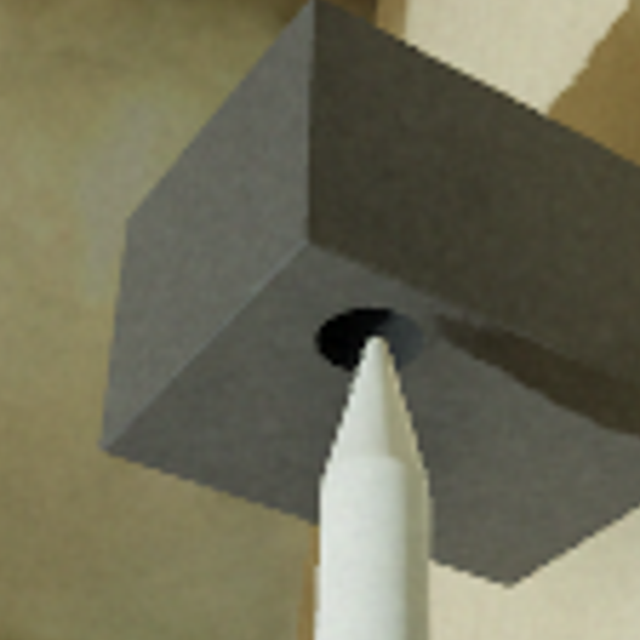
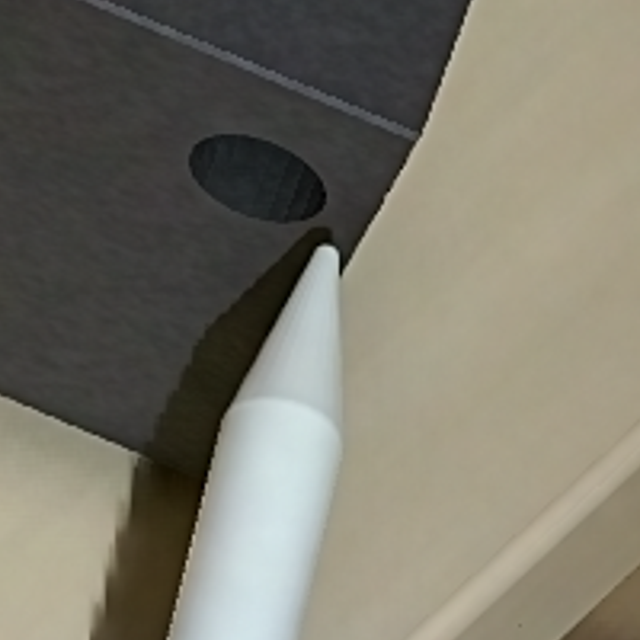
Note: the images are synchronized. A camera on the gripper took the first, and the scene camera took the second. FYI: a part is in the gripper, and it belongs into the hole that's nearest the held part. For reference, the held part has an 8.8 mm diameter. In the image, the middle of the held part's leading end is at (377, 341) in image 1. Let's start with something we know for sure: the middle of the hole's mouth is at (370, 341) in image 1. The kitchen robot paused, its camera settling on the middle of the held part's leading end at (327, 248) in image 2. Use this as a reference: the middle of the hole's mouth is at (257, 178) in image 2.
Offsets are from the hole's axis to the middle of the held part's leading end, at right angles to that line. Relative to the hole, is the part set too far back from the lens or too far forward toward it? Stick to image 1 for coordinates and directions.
Too far forward toward the lens, 7.3 mm.

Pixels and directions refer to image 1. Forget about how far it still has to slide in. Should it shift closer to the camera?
No

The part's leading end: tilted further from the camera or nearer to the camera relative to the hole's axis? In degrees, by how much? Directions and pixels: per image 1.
further, 7°

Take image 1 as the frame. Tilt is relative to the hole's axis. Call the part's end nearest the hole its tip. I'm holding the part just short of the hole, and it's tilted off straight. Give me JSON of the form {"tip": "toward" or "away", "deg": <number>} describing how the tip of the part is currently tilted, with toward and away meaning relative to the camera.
{"tip": "away", "deg": 7}

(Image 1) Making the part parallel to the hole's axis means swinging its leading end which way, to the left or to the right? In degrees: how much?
left, 1°
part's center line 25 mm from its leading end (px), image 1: (374, 567)
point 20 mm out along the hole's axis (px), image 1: (371, 520)
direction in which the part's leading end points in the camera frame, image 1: [0.02, -0.74, 0.67]
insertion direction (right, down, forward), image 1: [0.00, -0.82, 0.58]
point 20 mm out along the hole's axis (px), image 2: (173, 397)
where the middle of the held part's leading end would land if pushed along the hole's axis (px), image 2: (350, 189)
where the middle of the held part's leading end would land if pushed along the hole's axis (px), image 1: (376, 294)
